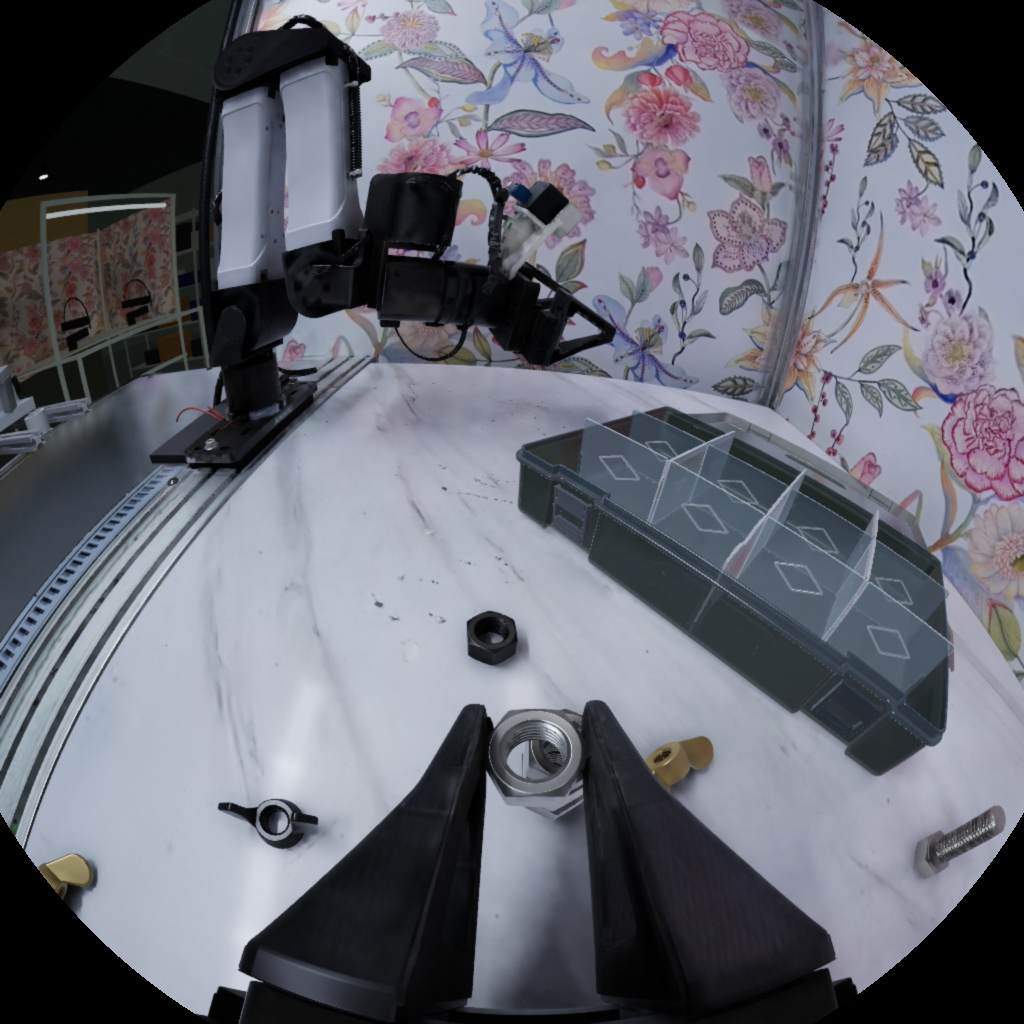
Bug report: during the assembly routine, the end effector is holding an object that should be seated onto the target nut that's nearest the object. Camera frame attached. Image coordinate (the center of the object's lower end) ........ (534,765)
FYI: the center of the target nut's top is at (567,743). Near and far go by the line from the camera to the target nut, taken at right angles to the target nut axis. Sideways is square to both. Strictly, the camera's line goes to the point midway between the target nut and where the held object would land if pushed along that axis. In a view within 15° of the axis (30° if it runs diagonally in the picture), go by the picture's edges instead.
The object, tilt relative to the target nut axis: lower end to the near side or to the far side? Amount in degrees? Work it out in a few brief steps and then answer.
Lower end at (534,765)
10 mm back along its center line: (535,753)
If it were straight, that would be at (540,752)
The difference has a component of 2.4 px to the near side
At about 3.7 px/mm, that's 2.4 / 3.7 = 0.6 mm
Its rear end leans asin(0.6 / 10) = 3° that way, so its lower end points to the far side
So: far side, 3°
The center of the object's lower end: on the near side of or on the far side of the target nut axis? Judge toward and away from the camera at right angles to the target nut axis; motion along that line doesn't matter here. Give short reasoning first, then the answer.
Lower end at (534,765), target nut at (567,743)
Gap along the axis ≈ 10.9 mm
Pushed straight on, it lands at (529,777)
Its miss has a component of 45.9 px to the near side
Scale that way ≈ 3.07 px/mm
Offset = 45.9 / 3.07 = 15.0 mm
So: near side
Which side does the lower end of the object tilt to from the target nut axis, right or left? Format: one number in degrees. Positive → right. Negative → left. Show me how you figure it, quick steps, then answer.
Lower end at (534,765)
10 mm back along its center line: (535,753)
If it were straight, that would be at (540,752)
The difference has a component of 3.9 px left
At about 4.13 px/mm, that's 3.9 / 4.13 = 0.9 mm
Its rear end leans asin(0.9 / 10) = 5° that way, so its lower end points right
So: 5
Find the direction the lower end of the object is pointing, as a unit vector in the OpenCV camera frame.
[0.03, 0.81, 0.59]
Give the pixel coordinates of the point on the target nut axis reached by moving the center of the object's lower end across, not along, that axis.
(574,728)
